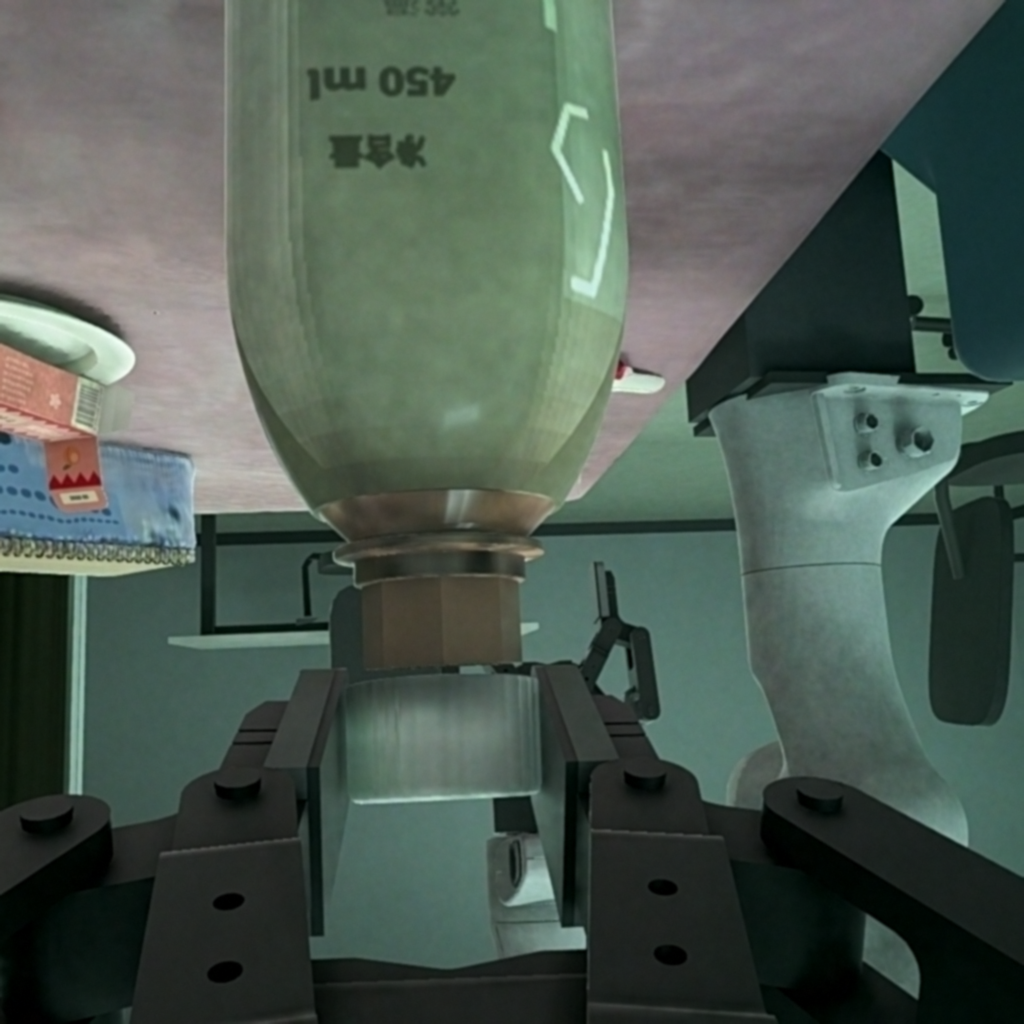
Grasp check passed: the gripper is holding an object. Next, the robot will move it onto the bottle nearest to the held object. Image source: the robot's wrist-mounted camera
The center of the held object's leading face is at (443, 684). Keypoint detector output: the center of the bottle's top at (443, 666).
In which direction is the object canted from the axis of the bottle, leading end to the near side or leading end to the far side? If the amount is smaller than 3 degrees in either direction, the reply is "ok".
far side

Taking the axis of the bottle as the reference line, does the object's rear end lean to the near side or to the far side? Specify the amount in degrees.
near side, 6 degrees

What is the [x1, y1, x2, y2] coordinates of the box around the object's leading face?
[345, 673, 539, 694]

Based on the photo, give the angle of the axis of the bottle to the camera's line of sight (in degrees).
89 degrees

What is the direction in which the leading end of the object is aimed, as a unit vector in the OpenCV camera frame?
[-0.05, -0.96, 0.26]

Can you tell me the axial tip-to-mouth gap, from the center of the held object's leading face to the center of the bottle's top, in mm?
2.7 mm

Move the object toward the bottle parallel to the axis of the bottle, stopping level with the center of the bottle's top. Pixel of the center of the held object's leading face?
(442, 666)
